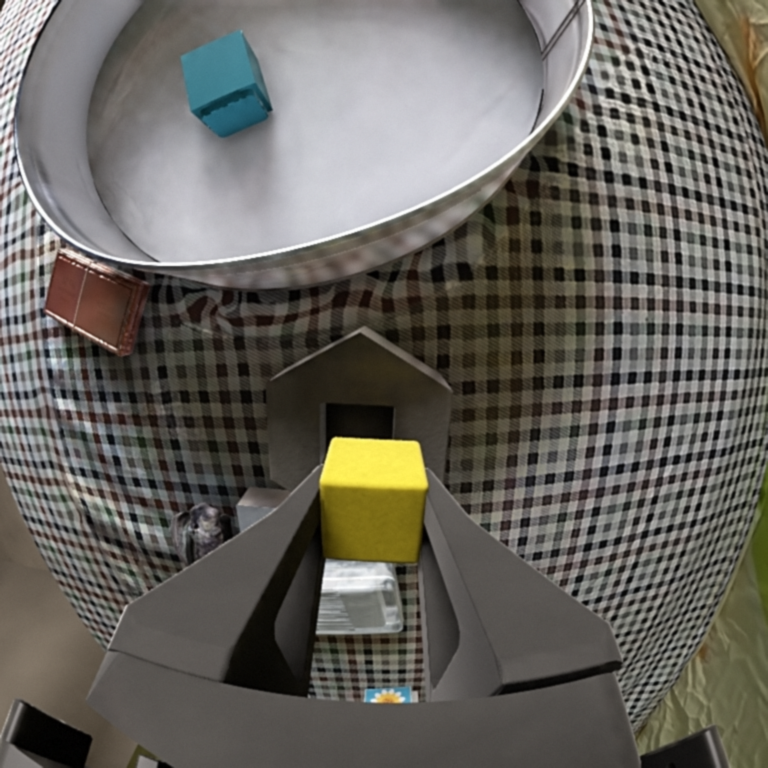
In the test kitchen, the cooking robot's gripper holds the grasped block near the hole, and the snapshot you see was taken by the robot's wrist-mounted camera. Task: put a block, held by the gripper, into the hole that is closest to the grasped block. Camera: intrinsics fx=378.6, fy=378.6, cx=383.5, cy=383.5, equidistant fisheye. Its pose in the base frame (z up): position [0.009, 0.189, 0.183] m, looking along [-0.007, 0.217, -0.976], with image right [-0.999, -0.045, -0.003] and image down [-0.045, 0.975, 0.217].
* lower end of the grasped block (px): [374, 476]
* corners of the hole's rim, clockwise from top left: [319, 402], [395, 406], [391, 474], [320, 470]
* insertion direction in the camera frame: [0.00, -0.22, 0.98]
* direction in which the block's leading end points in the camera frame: [0.01, -0.28, 0.96]
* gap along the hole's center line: 34.8 mm
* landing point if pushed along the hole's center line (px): [376, 438]
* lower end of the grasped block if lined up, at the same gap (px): [348, 477]

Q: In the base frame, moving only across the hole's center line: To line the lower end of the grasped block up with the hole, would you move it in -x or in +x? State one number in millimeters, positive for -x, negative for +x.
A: -8.1

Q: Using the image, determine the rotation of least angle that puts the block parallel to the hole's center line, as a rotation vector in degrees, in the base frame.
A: [4, 0, 0]

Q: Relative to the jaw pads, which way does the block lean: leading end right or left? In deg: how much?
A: 0 degrees

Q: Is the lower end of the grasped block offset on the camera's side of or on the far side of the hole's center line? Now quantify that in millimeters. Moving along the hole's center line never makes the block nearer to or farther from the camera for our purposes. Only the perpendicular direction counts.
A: camera's side, 1.8 mm

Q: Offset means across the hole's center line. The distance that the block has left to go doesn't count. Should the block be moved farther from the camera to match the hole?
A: Yes

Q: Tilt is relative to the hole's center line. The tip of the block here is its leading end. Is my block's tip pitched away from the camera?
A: No.

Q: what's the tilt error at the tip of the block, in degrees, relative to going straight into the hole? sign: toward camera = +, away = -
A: +4°

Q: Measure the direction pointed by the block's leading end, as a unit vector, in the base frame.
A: [0.00, -0.06, -1.00]

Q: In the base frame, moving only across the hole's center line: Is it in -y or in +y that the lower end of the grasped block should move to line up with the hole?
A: +y

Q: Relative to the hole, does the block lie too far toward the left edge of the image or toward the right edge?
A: It lies too far toward the right edge.

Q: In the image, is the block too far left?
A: No
